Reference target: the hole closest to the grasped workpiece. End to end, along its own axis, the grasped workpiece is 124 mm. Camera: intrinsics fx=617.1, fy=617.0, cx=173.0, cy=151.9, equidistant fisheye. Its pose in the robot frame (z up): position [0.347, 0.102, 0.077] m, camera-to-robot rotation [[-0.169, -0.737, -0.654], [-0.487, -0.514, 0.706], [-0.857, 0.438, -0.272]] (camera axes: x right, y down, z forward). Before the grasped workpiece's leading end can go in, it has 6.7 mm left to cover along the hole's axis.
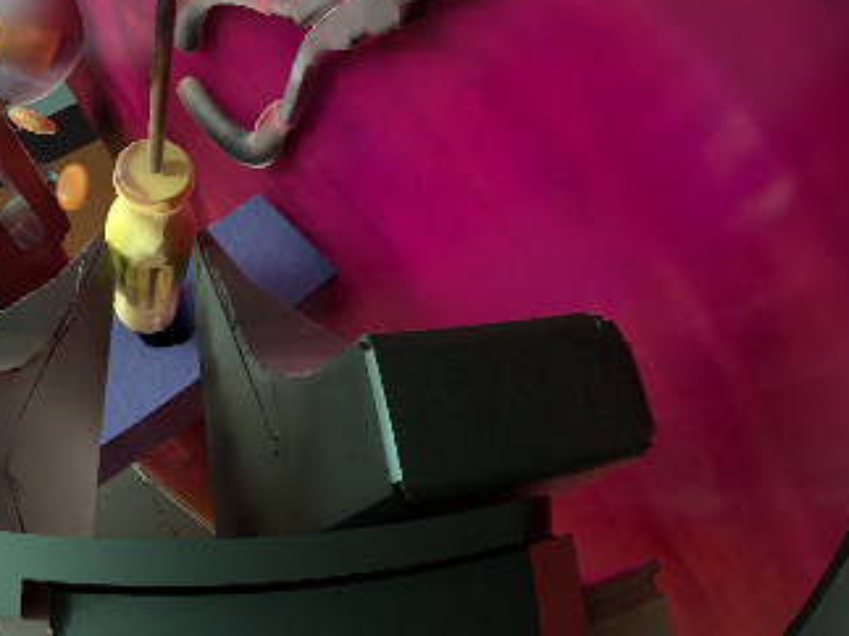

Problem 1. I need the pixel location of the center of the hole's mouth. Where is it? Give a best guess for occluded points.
[164, 316]
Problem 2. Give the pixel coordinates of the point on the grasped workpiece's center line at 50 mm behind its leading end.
[152, 213]
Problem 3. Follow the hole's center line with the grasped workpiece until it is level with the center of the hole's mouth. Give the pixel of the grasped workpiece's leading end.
[148, 316]
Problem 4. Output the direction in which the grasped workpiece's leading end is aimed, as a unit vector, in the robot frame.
[-0.96, 0.28, 0.11]
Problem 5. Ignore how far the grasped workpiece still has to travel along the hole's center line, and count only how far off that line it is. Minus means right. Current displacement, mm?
4.6 mm
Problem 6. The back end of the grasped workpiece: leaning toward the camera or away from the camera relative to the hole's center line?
Toward
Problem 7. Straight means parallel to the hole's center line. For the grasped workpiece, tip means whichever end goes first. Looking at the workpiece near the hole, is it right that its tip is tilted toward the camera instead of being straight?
No
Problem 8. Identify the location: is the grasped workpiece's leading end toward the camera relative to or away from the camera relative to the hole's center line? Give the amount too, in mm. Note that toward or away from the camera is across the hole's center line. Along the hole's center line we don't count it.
Away, 1.2 mm
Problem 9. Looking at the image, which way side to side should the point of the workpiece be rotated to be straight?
Right
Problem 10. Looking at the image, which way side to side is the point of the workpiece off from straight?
Left
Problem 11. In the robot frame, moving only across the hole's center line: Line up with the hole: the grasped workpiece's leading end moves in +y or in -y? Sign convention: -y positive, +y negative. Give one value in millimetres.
+2.5
